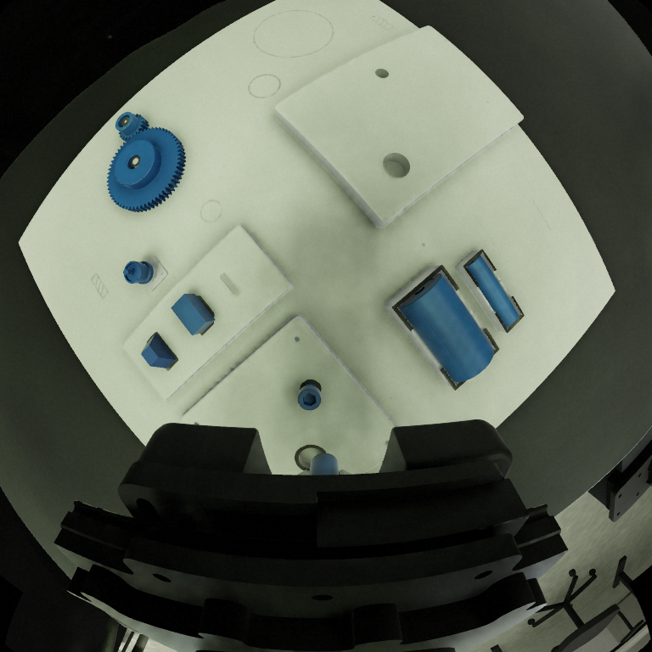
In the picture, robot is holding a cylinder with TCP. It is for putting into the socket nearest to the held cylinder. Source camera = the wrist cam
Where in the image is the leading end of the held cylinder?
(324, 464)
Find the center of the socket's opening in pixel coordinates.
(311, 458)
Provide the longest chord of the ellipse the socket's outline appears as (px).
26
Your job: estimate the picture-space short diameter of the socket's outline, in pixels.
21
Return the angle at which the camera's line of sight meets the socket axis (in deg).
31
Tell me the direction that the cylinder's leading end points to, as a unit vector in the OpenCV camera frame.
[-0.01, -0.02, 1.00]
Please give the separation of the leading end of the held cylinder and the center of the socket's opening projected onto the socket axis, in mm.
21
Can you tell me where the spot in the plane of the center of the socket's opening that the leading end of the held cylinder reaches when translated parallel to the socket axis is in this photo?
(324, 448)
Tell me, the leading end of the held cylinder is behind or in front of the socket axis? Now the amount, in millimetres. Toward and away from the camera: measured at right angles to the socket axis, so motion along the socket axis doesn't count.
9 mm in front
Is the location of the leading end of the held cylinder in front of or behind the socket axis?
in front
